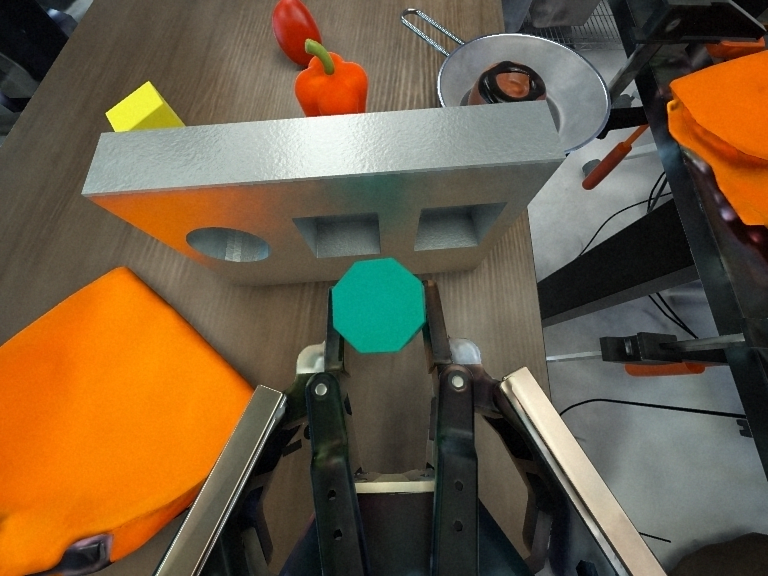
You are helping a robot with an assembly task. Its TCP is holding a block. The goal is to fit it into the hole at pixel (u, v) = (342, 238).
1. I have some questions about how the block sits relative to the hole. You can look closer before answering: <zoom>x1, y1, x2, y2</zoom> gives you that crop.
<zoom>280, 110, 630, 460</zoom>
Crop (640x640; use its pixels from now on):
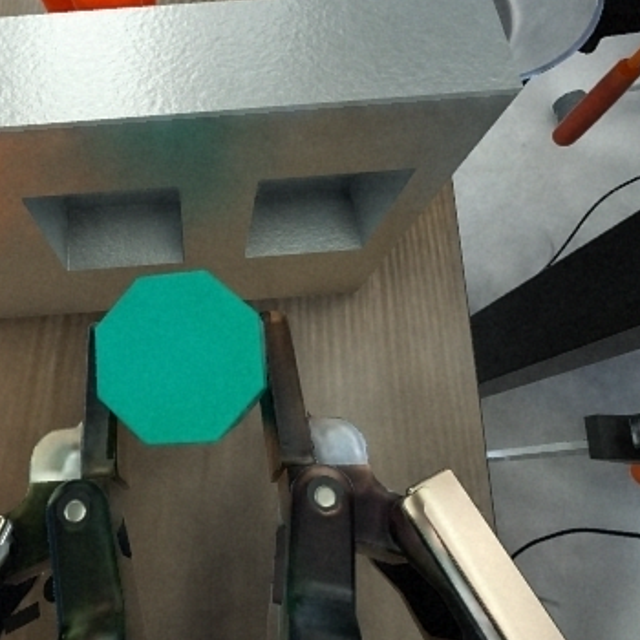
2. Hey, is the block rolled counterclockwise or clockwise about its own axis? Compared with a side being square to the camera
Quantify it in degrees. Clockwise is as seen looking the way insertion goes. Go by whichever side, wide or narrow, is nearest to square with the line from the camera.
counterclockwise, 11°
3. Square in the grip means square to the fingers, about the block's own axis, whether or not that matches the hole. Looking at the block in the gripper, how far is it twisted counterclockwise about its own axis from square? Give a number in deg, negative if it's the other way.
12
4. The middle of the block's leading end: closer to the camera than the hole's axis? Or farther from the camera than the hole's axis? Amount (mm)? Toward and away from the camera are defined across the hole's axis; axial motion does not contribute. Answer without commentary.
closer, 4 mm
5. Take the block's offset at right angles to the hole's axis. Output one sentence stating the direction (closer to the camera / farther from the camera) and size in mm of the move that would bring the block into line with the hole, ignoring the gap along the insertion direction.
Move it 4 mm farther from the camera.
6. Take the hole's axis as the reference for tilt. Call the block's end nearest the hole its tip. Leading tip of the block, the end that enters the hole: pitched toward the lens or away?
Toward the lens
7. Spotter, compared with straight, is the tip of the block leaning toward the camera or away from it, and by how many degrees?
Toward the camera, 11°
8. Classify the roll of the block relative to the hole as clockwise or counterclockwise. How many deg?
counterclockwise, 12°
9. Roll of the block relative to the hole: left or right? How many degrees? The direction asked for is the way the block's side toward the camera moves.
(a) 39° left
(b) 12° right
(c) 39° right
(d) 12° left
d
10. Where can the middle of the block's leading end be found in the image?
(190, 289)
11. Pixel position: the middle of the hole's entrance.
(114, 234)
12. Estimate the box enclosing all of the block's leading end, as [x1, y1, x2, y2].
[131, 268, 234, 304]
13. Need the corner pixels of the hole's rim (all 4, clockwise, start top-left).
(20, 197), (179, 186), (184, 262), (66, 271)
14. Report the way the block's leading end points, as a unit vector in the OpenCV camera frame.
[-0.06, -0.99, 0.12]
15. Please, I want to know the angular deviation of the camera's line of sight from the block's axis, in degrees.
79°
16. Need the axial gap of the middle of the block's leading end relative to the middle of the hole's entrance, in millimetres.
19 mm
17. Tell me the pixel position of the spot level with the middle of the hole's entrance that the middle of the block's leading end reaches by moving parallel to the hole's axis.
(185, 225)
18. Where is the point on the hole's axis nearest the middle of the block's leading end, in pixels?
(116, 298)
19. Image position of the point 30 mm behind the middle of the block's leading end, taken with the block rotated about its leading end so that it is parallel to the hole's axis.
(199, 405)
